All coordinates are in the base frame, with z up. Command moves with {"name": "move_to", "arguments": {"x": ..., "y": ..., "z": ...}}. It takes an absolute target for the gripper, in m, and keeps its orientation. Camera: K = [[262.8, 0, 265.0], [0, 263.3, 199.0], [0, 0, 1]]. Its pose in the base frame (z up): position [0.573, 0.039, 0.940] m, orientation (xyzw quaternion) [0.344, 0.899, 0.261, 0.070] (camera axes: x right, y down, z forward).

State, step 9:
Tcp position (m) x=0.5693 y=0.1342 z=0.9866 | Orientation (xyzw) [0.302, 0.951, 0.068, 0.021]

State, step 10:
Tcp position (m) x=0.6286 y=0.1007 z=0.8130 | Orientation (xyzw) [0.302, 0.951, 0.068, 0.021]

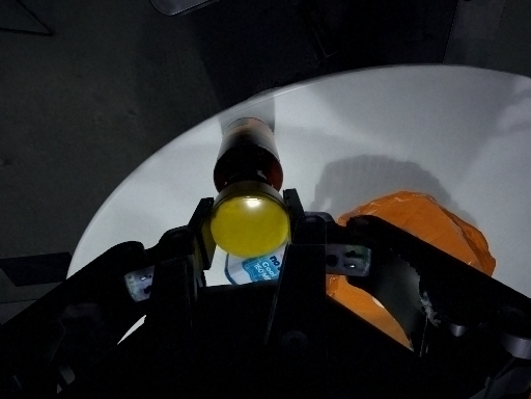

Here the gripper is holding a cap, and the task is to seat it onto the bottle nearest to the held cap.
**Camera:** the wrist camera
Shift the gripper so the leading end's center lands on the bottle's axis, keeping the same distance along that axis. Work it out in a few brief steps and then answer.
Now at x=0.6286 y=0.1007 z=0.8130
Move by x=0.0033 y=0.0028 z=0.0000
x: 0.6286 + 0.0033 = 0.6319
y: 0.1007 + 0.0028 = 0.1035
z: 0.8130 + 0.0000 = 0.8130
Final answer: {"name": "move_to", "arguments": {"x": 0.6319, "y": 0.1035, "z": 0.8130}}
